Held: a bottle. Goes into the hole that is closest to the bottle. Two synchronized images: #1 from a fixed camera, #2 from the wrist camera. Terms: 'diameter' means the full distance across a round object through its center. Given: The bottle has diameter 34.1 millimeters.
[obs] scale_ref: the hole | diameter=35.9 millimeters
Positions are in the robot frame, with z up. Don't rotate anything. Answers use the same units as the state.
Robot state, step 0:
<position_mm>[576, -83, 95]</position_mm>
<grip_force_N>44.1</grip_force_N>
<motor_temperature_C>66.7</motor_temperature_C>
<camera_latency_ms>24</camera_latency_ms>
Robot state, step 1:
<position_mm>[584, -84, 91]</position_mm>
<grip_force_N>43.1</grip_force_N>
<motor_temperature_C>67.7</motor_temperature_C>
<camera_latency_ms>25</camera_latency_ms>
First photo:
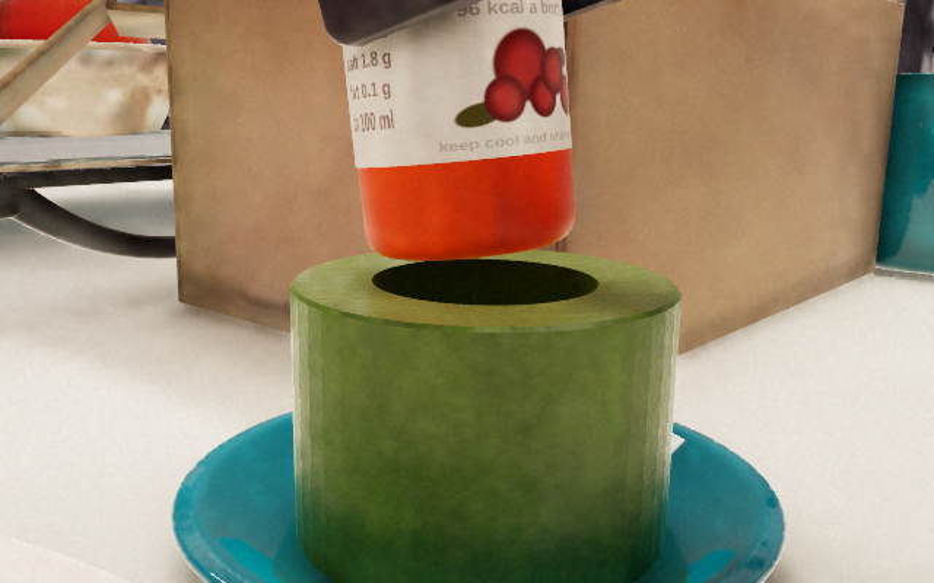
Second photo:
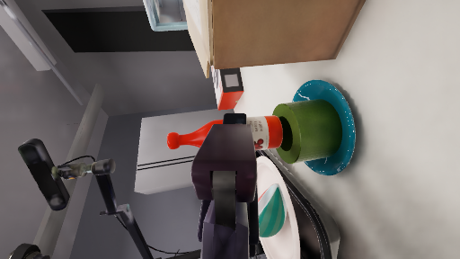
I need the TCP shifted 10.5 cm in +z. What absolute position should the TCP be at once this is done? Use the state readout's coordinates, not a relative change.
[584, -84, 196]
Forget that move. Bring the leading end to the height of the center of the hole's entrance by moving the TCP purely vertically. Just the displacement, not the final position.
[0, 0, -5]
